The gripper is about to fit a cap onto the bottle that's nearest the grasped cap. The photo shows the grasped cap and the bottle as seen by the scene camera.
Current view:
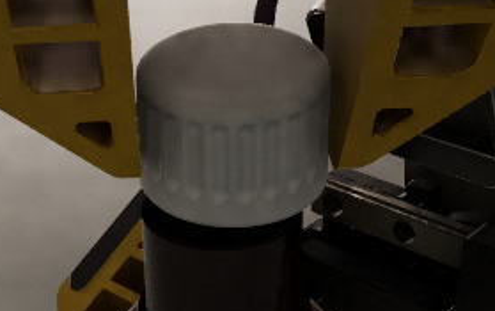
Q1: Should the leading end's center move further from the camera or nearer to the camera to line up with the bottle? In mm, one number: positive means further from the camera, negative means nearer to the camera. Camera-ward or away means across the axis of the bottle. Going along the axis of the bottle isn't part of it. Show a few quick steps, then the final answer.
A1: Leading end at (232, 172), bottle at (221, 208)
Gap along the axis ≈ 4.8 mm
Pushed straight on, it lands at (232, 199)
Its miss has a component of 9.0 px further from the camera
Scale that way ≈ 3.13 px/mm
Offset = 9.0 / 3.13 = 2.9 mm
So: -2.9
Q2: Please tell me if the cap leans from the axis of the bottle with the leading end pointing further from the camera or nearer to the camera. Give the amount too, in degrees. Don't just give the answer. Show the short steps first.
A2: If it were straight, the cap would be seen about 61° from end-on
It's seen about 56° from end-on
Its top leans 61 - 56 = 5° nearer to the camera, so its leading end points further from the camera
So: further, 5°
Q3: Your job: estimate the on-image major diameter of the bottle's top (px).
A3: 162 px
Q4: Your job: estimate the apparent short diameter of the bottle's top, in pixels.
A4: 81 px
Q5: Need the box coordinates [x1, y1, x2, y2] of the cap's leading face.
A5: [138, 123, 327, 228]
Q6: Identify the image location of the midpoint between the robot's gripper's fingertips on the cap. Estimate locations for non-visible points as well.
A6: (234, 157)
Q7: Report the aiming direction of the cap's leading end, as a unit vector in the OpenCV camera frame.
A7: [0.07, 0.83, 0.56]
